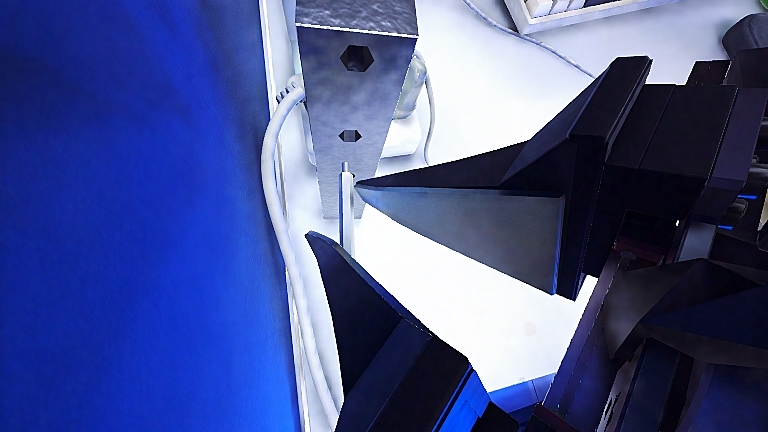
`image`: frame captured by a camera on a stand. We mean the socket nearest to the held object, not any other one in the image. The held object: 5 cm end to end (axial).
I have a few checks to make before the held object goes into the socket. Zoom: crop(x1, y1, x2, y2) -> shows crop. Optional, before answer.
crop(280, 90, 440, 250)
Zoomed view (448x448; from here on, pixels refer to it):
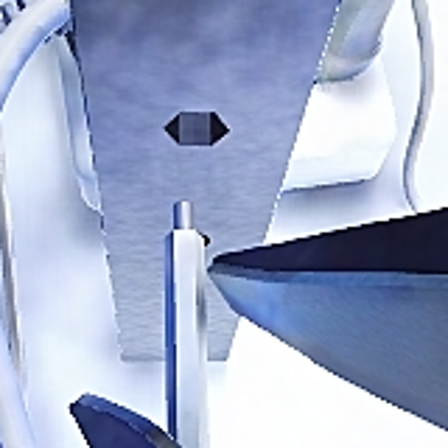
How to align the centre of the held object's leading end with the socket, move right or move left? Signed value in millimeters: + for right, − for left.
2
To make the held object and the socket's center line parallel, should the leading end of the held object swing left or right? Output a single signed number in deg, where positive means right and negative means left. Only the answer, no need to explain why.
0
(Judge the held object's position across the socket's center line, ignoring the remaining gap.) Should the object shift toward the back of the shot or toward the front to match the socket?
Toward the front
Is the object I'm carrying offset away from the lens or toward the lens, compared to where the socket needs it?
It's offset away from the lens.
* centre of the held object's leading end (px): x=183, y=205
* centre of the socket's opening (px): x=196, y=129
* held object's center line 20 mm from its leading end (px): x=186, y=339
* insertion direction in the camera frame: [-0.06, -0.96, 0.28]
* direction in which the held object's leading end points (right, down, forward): [-0.06, -0.95, 0.30]
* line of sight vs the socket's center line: 58°
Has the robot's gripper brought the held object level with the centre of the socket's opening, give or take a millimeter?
no
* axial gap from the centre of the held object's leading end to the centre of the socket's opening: 11 mm
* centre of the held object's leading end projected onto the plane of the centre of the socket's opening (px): x=182, y=136
